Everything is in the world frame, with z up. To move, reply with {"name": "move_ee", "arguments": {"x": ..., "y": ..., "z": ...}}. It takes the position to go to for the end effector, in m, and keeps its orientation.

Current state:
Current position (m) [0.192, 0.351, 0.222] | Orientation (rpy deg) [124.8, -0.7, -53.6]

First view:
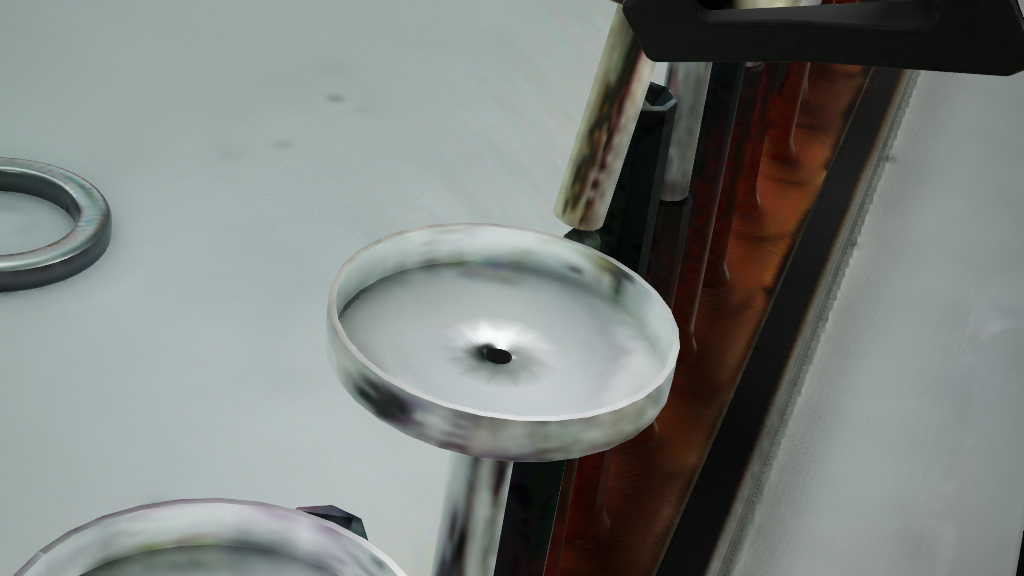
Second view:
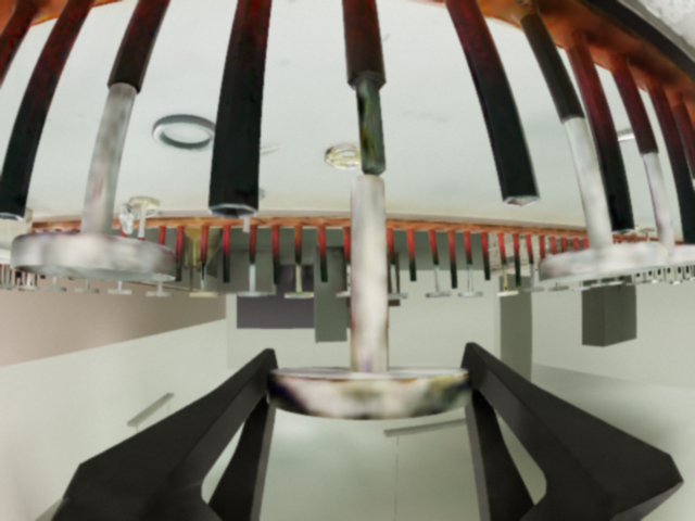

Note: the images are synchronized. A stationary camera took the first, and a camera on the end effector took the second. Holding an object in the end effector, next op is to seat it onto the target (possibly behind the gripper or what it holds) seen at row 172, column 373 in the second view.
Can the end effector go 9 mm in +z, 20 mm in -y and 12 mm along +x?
{"name": "move_ee", "arguments": {"x": 0.204, "y": 0.331, "z": 0.231}}

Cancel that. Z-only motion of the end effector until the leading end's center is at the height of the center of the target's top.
{"name": "move_ee", "arguments": {"x": 0.192, "y": 0.351, "z": 0.219}}
